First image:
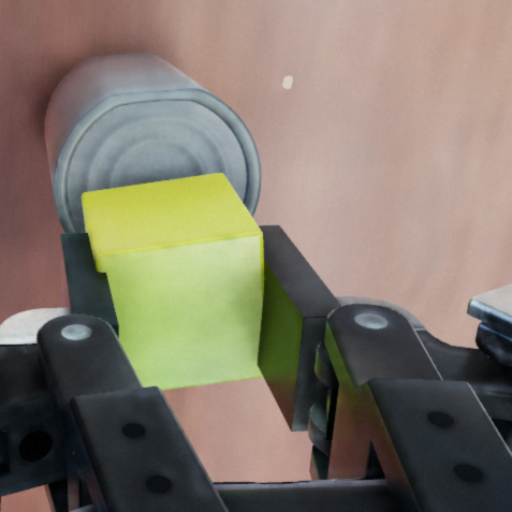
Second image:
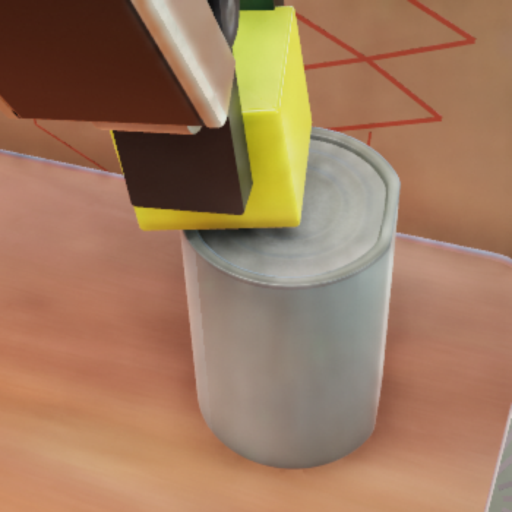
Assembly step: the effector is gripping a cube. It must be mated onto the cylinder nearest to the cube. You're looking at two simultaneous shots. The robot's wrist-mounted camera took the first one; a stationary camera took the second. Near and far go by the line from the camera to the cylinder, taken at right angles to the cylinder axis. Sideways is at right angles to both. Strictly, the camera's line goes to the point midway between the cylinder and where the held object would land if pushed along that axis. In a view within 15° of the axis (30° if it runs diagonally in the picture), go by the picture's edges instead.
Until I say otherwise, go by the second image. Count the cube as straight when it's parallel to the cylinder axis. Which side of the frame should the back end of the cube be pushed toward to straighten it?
Right
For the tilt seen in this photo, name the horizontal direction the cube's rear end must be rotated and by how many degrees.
Right, 7.0°
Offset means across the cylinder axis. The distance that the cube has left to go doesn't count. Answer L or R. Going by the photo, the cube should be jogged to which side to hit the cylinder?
R
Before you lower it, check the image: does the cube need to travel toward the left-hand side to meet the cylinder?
No
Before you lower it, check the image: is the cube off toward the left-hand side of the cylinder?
Yes
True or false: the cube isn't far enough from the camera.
False
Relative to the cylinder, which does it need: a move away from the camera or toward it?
toward
